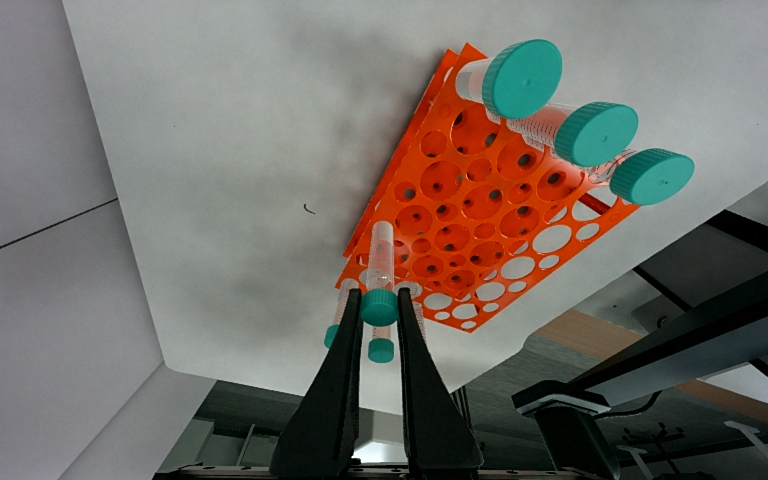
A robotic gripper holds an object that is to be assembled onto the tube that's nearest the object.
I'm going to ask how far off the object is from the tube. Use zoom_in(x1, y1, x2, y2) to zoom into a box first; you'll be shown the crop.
zoom_in(340, 230, 440, 330)
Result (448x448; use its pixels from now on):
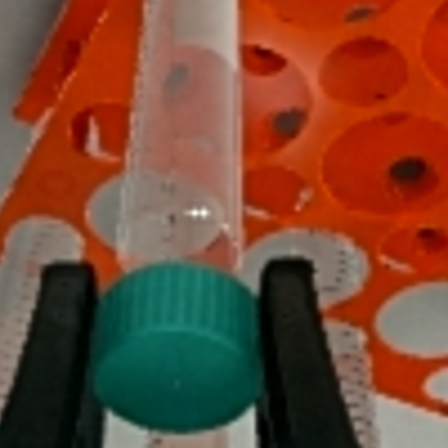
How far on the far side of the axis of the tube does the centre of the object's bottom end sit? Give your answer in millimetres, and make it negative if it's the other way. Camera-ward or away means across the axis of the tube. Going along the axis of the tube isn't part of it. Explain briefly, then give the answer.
Leading end at (179, 316), tube at (179, 253)
Gap along the axis ≈ 5.6 mm
Pushed straight on, it lands at (181, 282)
Its miss has a component of 28.5 px further from the camera
Scale that way ≈ 5.06 px/mm
Offset = 28.5 / 5.06 = 5.6 mm
Answer: 5.6
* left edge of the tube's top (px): (115, 250)
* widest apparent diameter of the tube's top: 127 px
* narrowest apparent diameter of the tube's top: 86 px
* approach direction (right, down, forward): [0.03, -0.59, 0.80]
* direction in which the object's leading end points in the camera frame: [0.03, -0.59, 0.81]
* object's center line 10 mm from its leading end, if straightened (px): (176, 383)
